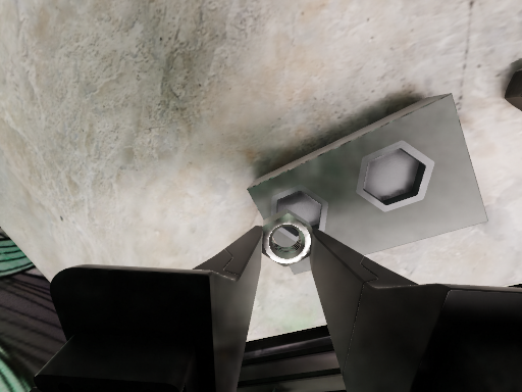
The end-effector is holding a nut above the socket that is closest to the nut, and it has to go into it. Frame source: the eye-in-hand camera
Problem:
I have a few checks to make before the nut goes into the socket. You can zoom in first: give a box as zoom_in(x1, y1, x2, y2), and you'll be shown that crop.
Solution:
zoom_in(250, 170, 360, 280)
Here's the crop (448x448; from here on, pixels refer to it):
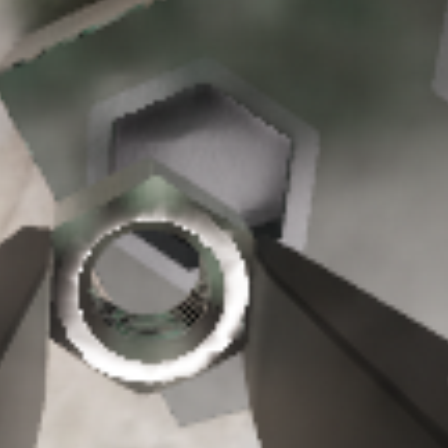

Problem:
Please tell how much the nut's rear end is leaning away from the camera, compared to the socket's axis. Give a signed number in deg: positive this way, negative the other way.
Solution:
-12

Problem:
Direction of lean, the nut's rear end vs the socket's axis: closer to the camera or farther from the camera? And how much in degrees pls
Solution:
closer, 12°

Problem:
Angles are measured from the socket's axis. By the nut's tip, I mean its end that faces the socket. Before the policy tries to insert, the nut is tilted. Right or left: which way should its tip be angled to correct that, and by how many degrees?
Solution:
Right, 9 degrees

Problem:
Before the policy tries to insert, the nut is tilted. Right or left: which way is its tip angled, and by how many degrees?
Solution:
Left, 9 degrees

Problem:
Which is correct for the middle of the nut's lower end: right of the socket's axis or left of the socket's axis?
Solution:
left

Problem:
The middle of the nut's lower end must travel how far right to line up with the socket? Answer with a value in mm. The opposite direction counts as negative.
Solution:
5.4

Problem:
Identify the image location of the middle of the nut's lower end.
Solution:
x=143, y=256

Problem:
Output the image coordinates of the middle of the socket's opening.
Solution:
x=196, y=180

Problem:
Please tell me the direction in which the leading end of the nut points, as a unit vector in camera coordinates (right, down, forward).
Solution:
[0.04, -0.16, 0.99]

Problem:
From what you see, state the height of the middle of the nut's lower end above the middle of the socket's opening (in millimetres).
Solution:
23.5 mm

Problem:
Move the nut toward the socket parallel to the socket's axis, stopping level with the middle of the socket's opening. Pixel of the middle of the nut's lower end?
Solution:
x=160, y=181
